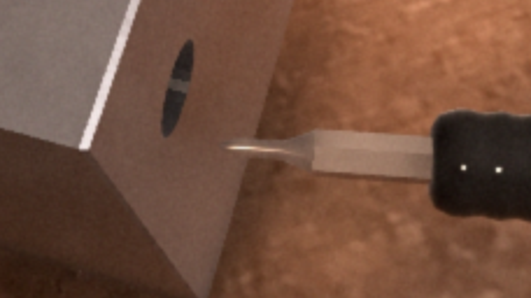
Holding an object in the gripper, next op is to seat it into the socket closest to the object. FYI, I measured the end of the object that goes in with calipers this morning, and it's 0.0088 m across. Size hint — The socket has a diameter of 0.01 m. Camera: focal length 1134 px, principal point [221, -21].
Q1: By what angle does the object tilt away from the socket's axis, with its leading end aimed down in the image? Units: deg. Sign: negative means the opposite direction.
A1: 11
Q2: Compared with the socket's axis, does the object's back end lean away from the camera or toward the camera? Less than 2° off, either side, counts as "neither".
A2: away
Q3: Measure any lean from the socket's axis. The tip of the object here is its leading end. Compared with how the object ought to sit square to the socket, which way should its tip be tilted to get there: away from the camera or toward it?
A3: Away from the camera
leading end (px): [219, 146]
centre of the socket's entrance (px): [178, 88]
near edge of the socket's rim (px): [167, 84]
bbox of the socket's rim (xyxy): [161, 39, 194, 138]
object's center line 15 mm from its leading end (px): [378, 157]
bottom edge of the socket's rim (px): [165, 138]
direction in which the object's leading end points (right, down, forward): [-0.99, -0.05, 0.10]
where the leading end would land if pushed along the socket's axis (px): [163, 131]
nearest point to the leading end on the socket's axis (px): [233, 102]
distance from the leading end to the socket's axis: 4.6 mm
